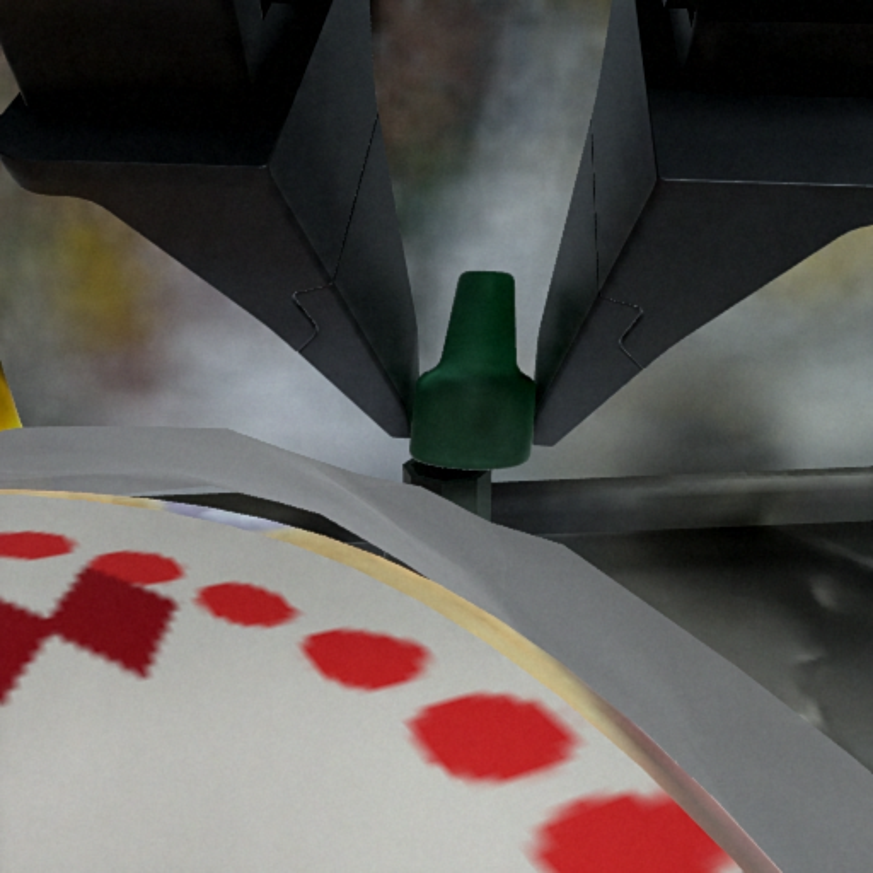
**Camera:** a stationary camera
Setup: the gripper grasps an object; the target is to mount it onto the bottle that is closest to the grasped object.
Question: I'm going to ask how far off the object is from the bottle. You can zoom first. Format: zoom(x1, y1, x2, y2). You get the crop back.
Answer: zoom(210, 200, 640, 630)
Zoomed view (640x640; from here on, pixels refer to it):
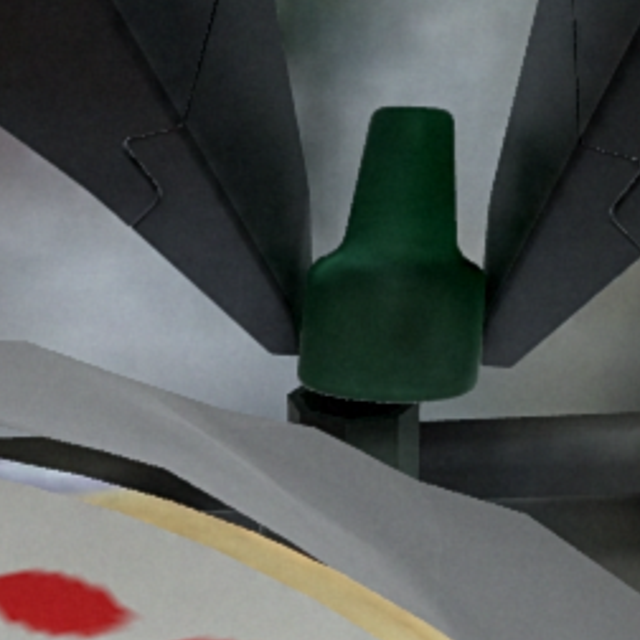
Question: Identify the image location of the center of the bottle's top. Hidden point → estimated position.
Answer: (352, 396)
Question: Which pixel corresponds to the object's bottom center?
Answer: (387, 386)
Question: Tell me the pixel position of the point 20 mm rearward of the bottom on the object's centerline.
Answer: (395, 207)
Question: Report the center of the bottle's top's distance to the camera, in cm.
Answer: 14.9 cm
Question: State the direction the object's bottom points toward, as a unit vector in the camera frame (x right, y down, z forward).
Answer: [-0.04, 0.98, 0.17]
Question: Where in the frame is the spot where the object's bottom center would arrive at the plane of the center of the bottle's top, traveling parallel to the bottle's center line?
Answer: (386, 428)
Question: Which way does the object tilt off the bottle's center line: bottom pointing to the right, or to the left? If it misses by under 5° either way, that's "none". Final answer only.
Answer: none
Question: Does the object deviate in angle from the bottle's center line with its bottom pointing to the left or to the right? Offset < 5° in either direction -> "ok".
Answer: ok
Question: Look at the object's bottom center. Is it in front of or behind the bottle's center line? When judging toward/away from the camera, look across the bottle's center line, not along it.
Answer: In front
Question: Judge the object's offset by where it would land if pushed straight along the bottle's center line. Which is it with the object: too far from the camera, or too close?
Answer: Too close to the camera, 9.3 mm.
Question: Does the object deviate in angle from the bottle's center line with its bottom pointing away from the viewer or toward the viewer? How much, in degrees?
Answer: Toward, 11°
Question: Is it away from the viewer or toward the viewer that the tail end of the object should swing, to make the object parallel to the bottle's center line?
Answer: Toward
